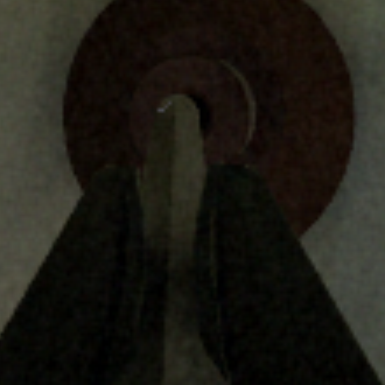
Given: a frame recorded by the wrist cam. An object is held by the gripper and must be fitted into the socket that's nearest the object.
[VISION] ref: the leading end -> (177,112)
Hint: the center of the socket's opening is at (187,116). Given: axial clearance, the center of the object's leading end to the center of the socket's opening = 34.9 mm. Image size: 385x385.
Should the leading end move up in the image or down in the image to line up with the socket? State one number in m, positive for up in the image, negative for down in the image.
-0.0017

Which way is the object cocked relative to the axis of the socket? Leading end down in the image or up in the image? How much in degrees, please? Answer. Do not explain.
Up, 5 degrees

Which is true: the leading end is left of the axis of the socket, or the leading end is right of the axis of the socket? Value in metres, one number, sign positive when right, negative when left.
0.0014

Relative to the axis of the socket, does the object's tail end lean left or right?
Right

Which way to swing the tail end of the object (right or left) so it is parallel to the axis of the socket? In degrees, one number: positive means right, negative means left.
-5

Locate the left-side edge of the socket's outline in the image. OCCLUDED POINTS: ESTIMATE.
(162,116)

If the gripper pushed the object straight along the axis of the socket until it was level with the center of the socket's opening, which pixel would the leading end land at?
(193,108)
